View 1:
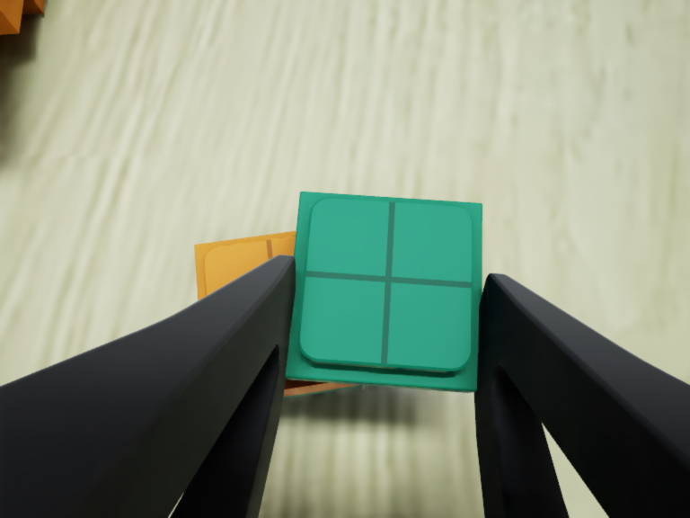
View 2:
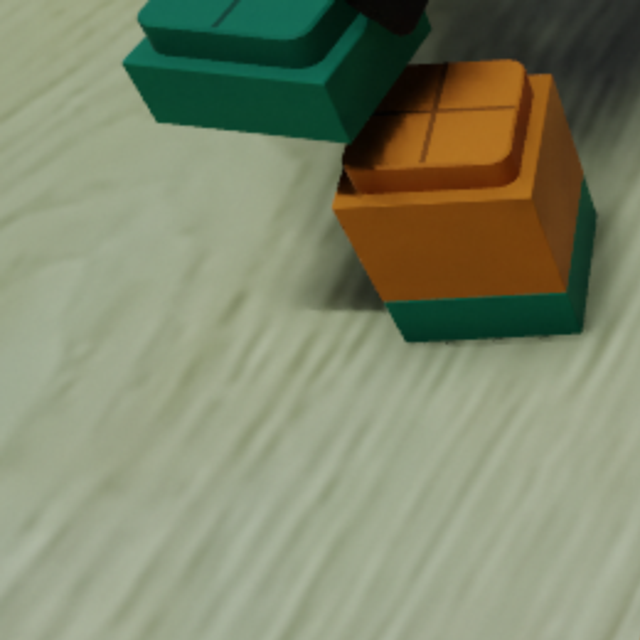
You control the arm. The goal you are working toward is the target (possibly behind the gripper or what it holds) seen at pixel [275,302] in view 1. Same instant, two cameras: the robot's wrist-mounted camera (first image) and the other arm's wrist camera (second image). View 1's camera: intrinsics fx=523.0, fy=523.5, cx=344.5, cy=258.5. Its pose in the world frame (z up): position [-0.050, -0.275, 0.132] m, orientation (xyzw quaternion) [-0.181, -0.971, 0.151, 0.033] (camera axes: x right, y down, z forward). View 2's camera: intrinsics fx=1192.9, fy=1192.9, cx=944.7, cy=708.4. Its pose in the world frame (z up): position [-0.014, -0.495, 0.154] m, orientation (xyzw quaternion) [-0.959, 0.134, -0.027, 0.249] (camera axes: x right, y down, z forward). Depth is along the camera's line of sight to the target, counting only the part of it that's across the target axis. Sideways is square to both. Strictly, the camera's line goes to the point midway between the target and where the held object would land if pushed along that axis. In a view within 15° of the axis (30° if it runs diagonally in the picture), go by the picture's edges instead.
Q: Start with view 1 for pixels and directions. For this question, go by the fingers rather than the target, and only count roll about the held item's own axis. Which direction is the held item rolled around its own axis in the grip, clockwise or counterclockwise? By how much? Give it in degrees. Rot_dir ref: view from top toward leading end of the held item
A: counterclockwise, 1.2°
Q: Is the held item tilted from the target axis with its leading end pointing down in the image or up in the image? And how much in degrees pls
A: up, 2.6°
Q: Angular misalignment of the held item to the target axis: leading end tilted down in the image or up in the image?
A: up
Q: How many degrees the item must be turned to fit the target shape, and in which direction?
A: 12.7° counterclockwise
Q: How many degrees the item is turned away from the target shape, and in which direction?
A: 12.7° clockwise
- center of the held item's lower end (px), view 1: x=382, y=297
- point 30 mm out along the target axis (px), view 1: x=250, y=252
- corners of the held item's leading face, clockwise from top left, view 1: x=304, y=209, x=470, y=220, x=468, y=393, x=287, y=379
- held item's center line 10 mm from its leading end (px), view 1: x=386, y=285
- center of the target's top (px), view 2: x=434, y=110
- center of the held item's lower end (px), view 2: x=299, y=74
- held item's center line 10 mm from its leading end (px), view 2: x=269, y=10
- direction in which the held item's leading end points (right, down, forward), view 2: [0.00, 0.52, 0.85]
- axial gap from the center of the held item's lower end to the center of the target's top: 5.1 mm
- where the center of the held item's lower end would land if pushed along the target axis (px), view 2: x=314, y=104
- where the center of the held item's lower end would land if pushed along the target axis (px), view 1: x=380, y=303
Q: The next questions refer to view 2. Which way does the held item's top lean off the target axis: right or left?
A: right
